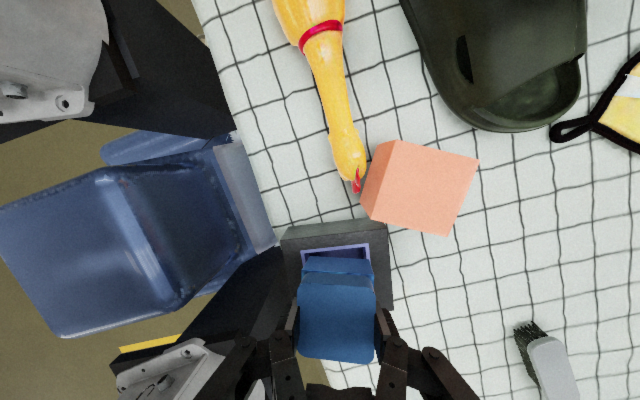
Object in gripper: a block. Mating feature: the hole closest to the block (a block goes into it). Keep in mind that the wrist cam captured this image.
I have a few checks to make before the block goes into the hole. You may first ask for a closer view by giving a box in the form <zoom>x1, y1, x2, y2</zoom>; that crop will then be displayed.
<zoom>260, 230, 420, 390</zoom>
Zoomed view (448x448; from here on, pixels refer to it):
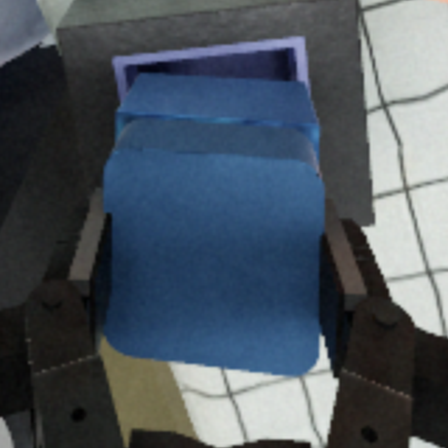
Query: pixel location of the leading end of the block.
[219, 158]
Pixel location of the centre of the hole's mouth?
[218, 133]
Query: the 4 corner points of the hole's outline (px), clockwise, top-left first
[123, 65], [294, 46], [310, 199], [148, 213]
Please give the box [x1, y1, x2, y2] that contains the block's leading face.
[136, 72, 306, 248]
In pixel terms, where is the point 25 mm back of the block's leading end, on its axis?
[215, 195]
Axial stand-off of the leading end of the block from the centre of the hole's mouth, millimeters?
9.6 mm
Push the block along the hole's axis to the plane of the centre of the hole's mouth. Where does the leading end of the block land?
[218, 143]
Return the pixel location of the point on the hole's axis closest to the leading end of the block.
[219, 148]
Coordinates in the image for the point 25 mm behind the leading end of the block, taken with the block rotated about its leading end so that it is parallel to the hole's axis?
[222, 207]
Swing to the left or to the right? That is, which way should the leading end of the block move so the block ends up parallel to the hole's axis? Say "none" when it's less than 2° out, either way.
left
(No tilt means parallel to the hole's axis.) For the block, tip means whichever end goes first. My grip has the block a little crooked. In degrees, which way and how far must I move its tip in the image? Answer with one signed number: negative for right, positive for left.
4°
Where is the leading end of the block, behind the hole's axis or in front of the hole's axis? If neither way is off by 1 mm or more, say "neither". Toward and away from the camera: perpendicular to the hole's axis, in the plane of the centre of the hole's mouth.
behind
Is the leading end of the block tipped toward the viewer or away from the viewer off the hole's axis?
away
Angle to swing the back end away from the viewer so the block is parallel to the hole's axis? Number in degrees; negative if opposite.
10
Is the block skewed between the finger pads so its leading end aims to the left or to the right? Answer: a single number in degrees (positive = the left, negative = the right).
-5
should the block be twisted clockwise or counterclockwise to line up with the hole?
counterclockwise
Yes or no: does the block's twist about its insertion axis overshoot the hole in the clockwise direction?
Yes
